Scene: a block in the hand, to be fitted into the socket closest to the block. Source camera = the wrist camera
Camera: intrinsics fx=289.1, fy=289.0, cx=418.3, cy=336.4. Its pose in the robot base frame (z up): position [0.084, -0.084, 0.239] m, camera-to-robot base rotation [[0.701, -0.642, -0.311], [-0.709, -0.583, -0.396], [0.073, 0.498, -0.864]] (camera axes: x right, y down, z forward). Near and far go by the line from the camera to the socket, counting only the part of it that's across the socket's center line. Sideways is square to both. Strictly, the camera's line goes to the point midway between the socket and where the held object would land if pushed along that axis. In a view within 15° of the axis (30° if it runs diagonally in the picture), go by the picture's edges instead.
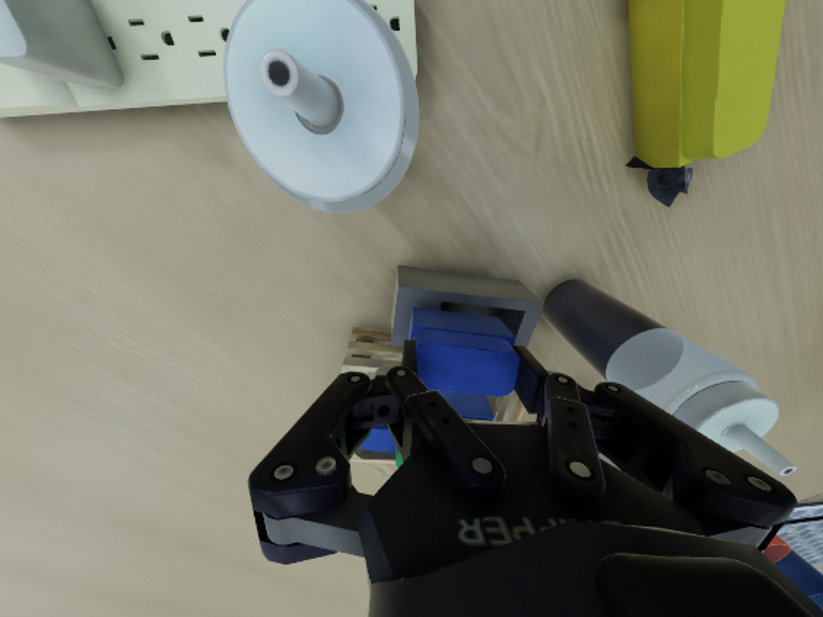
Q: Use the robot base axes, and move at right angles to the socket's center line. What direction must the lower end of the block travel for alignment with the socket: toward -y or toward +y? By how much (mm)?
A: 13.7 mm -y
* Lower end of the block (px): (452, 332)
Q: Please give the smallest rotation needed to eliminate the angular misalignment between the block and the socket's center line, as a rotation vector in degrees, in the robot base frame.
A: [8, -3, 0]
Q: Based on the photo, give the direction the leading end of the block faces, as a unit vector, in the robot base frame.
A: [-0.06, -0.14, -0.99]
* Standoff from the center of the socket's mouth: 6.1 mm
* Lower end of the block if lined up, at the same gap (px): (481, 329)
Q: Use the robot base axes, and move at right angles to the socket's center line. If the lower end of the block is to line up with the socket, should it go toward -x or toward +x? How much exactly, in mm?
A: 15.9 mm +x
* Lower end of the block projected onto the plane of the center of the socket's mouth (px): (451, 328)
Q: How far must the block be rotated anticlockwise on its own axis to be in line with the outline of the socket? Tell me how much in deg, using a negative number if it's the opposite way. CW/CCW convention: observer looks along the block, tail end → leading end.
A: -1
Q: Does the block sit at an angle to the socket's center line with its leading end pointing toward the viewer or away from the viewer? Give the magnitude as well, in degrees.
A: 9° away
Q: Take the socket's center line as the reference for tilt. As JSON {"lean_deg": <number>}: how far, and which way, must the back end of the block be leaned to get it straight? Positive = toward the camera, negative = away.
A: {"lean_deg": -9}
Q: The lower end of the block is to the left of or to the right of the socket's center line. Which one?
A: Left
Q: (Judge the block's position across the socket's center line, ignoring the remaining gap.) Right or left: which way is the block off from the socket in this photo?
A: It's off to the left.
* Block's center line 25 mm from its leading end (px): (457, 346)
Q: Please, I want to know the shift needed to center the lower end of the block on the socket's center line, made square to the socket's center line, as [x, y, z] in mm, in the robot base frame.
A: [15.9, -13.7, 0.0]
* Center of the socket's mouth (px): (478, 325)
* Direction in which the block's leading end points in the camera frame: [-0.01, -0.38, 0.93]
